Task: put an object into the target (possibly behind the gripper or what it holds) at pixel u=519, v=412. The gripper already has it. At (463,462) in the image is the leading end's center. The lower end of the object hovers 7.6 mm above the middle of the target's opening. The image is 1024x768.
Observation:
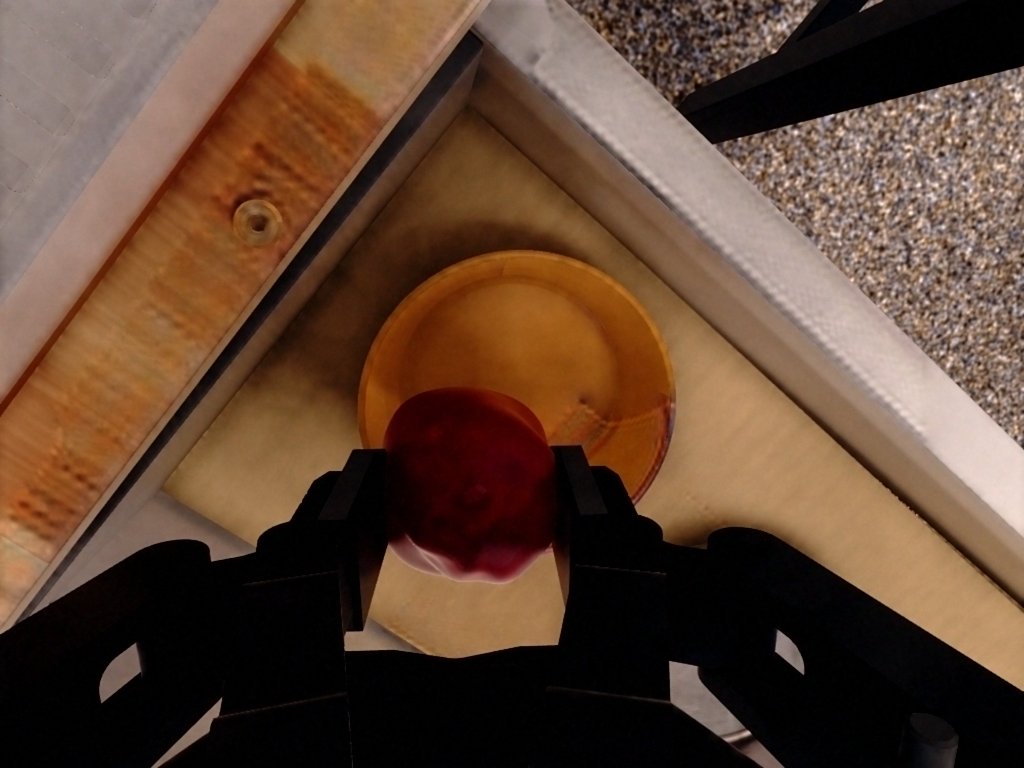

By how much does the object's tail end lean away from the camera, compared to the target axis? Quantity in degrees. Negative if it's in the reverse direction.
1
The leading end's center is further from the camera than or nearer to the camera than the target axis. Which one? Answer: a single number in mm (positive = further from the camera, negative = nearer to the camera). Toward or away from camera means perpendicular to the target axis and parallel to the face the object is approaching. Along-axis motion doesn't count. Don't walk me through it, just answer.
6.8
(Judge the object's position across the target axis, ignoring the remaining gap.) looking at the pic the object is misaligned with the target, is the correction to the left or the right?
to the right
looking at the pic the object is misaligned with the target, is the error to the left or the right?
to the left
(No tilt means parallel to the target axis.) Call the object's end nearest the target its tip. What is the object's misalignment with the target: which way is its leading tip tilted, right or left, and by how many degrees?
Left, 5 degrees
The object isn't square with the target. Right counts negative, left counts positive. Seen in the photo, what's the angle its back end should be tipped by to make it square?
5°
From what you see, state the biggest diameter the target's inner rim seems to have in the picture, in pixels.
305 px
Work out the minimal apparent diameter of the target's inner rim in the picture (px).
288 px
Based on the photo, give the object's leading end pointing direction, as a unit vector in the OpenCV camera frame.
[-0.18, -0.24, 0.96]
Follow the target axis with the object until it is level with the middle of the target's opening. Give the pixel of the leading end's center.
(462,452)
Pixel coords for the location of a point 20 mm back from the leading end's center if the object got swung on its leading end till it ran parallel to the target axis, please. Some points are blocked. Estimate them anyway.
(466,493)
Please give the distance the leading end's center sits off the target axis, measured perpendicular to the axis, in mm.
18.0 mm
